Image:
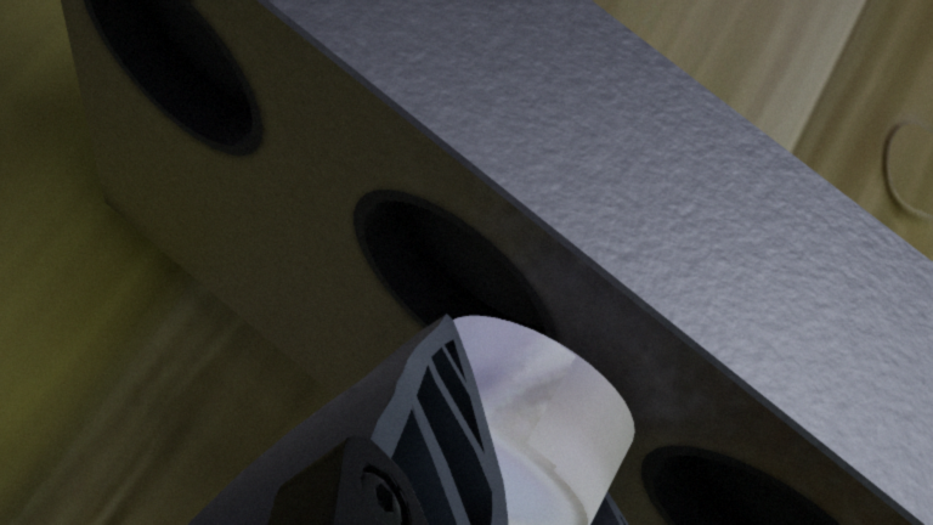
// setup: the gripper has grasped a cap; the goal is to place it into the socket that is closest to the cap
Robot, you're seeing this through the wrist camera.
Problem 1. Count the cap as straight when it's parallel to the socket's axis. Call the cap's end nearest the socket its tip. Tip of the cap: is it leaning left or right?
Left.

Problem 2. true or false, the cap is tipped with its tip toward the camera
false

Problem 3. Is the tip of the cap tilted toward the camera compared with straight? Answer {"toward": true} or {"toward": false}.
{"toward": false}

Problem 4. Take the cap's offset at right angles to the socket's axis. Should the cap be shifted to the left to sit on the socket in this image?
Yes

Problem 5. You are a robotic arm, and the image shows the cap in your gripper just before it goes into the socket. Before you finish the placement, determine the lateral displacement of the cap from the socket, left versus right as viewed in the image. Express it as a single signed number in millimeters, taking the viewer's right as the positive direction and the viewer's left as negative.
+16.3 mm

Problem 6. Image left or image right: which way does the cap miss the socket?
Image right

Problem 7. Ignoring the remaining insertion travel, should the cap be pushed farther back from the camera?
Yes.
